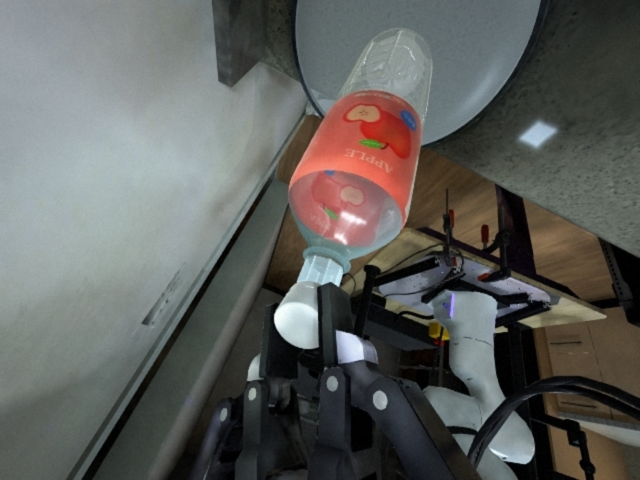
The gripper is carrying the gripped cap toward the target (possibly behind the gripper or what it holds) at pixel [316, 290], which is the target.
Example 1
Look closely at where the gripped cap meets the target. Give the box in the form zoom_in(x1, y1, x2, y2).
zoom_in(250, 270, 350, 370)
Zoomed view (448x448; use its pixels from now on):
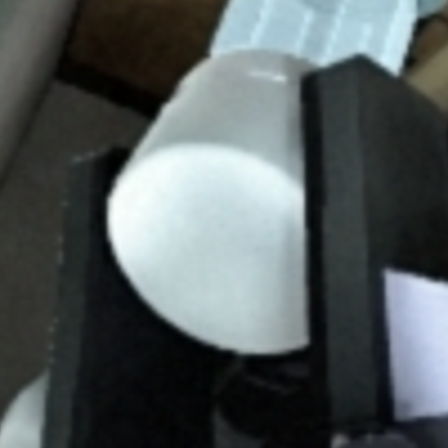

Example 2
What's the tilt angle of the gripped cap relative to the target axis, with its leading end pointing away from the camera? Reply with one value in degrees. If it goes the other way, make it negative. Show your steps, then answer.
If it were straight, the gripped cap would be seen about 74° from end-on
It's seen about 43° from end-on
Its rear end leans 74 - 43 = 31° toward the camera, so its leading end points away from the camera
Answer: 31

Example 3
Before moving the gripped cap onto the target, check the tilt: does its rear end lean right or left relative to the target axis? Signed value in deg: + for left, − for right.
7

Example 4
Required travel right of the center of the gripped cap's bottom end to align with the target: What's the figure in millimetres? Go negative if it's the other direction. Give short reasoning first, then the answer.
Leading end at (278,149), target at (297,89)
Gap along the axis ≈ 8.7 mm
Pushed straight on, it lands at (299,89)
Its miss has a component of 2.2 px right
Scale that way ≈ 7.38 px/mm
Offset = 2.2 / 7.38 = 0.3 mm
Answer: -0.3
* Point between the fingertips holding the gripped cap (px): (252,127)
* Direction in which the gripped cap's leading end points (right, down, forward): [0.30, -0.38, 0.87]
